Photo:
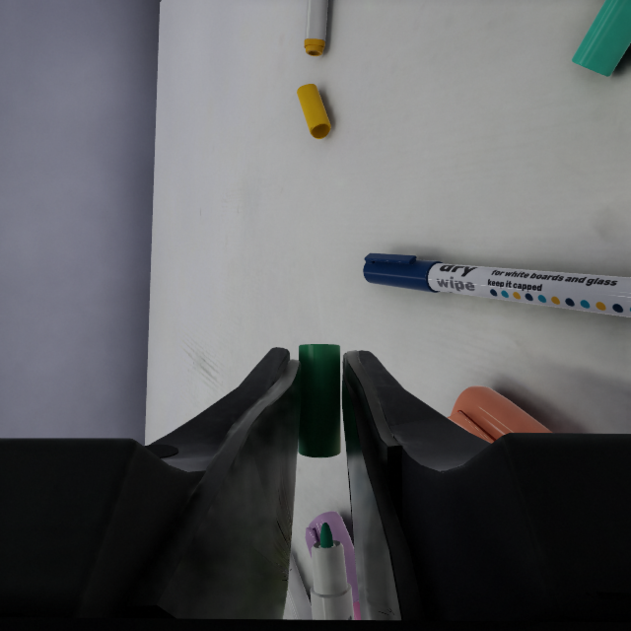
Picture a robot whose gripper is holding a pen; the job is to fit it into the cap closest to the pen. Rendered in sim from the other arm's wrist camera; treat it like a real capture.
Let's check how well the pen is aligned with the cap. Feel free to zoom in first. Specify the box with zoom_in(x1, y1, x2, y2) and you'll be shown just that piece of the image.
zoom_in(200, 361, 470, 631)
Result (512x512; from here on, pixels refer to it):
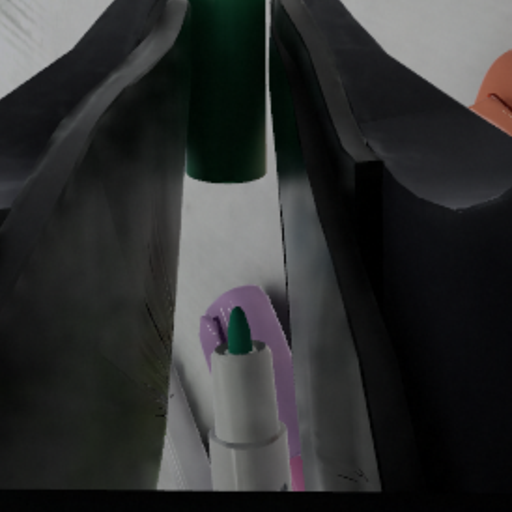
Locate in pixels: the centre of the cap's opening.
[226, 176]
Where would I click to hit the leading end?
[236, 306]
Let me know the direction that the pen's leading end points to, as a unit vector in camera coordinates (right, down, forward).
[-0.09, -0.99, 0.13]
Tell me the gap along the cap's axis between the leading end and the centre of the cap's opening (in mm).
20.8
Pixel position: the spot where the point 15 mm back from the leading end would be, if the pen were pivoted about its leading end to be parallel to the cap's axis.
[236, 407]
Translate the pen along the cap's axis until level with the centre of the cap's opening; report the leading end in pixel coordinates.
[236, 168]
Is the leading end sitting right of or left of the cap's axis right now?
Right
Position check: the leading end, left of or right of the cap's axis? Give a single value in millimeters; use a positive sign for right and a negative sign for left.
+1.6
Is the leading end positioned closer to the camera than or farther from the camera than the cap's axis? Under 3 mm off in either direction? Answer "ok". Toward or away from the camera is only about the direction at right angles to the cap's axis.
Farther
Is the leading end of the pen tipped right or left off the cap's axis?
Left
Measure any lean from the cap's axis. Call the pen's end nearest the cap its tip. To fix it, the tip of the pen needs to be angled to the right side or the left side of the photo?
It needs to be angled to the right side.
